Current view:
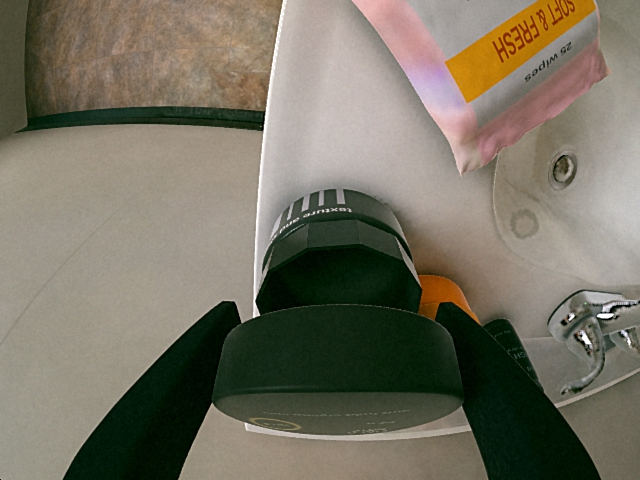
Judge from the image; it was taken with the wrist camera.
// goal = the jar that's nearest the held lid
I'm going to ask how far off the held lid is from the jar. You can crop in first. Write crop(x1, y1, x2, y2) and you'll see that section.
crop(150, 110, 520, 480)
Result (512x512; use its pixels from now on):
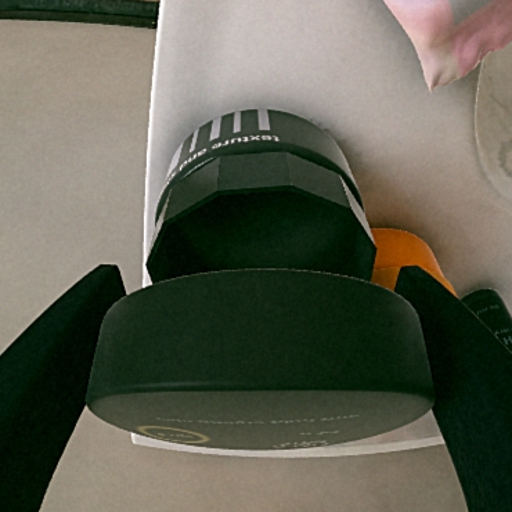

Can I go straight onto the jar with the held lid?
No. Swing the held lid's back end 9° toward the viewer, pivoting on its leading end. Move the held lid 1 mm to the right and 3 mm away from the viewer. Then guide it straight on.

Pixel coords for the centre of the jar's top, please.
x=262, y=280

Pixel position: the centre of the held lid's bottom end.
x=260, y=351

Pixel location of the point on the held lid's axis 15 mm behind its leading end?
x=260, y=412

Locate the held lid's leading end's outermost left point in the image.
x=111, y=344

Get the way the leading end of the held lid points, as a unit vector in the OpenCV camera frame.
[0.03, -0.68, 0.73]

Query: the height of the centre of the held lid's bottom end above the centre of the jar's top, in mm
25 mm

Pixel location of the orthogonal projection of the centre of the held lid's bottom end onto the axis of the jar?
x=264, y=357

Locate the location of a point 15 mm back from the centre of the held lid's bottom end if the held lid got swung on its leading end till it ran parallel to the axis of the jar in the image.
x=261, y=409

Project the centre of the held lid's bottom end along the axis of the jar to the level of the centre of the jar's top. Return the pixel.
x=258, y=273
